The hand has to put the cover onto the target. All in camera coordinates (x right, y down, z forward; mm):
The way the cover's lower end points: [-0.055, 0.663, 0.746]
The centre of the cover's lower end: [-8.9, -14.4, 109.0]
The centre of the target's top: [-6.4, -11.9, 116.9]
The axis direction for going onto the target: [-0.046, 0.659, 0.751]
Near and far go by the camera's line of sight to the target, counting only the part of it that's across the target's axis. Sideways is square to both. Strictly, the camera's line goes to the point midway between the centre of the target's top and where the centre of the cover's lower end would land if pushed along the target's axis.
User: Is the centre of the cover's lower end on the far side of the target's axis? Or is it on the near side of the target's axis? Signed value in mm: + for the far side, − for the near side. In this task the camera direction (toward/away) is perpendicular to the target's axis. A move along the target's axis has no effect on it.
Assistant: -3.2

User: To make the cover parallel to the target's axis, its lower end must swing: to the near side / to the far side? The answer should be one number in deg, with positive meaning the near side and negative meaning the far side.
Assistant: 0

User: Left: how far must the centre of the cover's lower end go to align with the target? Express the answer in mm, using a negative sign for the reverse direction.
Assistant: -3.1

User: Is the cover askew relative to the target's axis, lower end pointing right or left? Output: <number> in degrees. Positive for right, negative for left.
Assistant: -1
